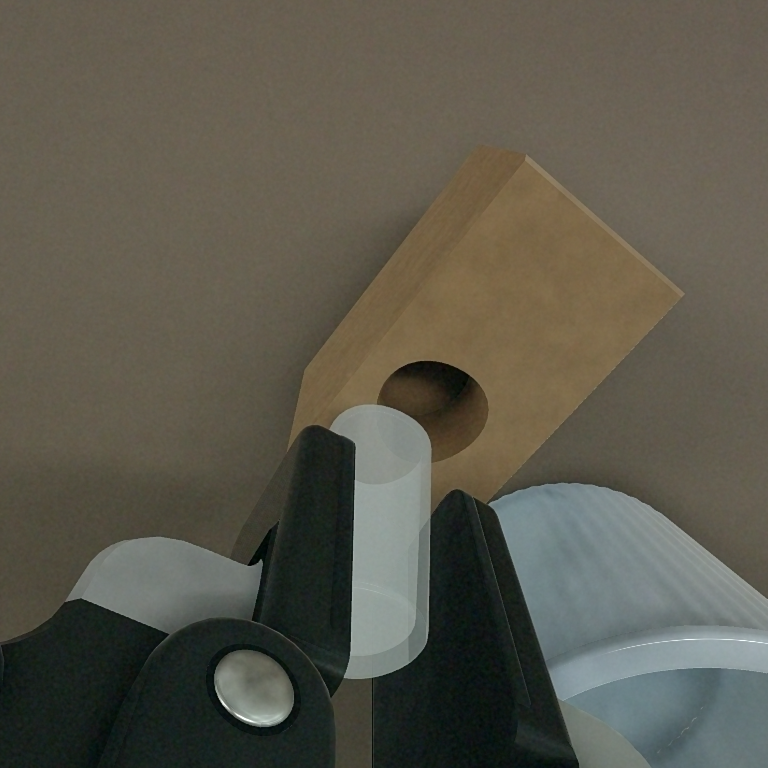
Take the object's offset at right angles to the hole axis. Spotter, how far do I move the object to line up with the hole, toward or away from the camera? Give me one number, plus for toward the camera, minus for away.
+2.5 mm
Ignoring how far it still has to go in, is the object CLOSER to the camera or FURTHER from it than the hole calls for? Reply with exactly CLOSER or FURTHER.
FURTHER
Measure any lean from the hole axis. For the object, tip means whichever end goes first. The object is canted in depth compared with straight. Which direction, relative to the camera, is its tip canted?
Toward the camera
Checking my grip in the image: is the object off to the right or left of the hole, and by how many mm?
Left, 8.8 mm
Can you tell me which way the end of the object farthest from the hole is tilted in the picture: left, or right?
Left
